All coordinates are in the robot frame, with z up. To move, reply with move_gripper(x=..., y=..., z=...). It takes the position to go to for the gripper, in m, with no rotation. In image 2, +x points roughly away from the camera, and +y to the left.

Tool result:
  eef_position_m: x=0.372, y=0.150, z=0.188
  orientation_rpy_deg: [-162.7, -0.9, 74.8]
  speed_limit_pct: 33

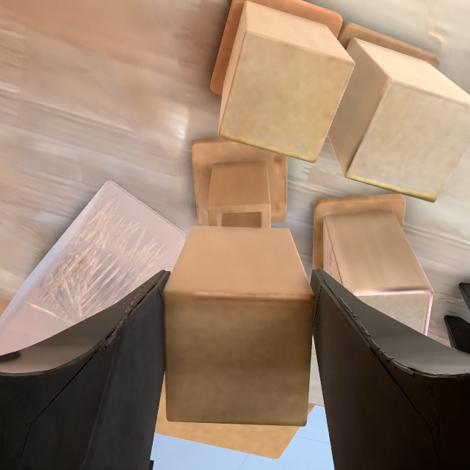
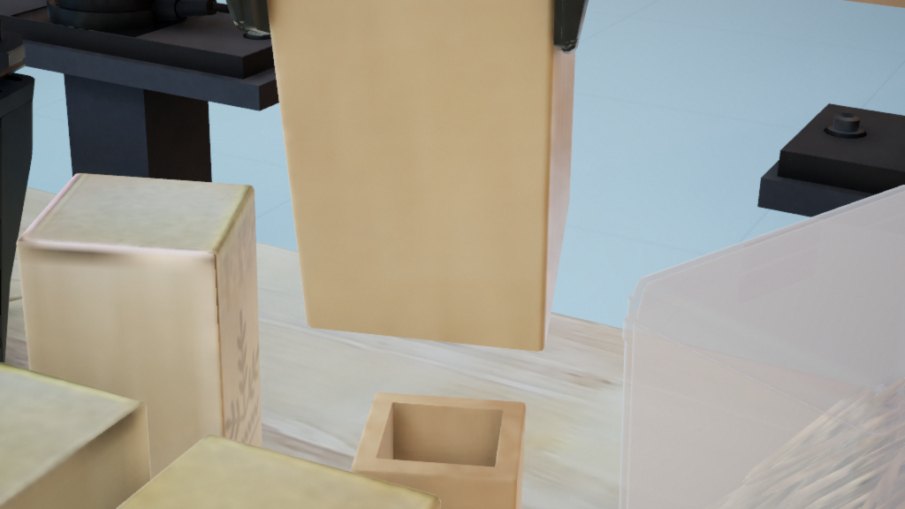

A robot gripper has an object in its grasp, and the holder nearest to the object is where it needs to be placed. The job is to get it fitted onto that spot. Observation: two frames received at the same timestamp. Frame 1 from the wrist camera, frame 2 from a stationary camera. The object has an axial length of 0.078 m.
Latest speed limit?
33%

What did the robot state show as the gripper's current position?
x=0.372, y=0.150, z=0.188

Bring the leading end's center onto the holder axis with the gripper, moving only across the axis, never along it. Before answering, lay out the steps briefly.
Now at x=0.372, y=0.150, z=0.188
Move by x=0.002, y=-0.001, z=0.000
x: 0.372 + 0.002 = 0.374
y: 0.150 - 0.001 = 0.149
z: 0.188 + 0.000 = 0.188
Answer: move_gripper(x=0.374, y=0.149, z=0.188)
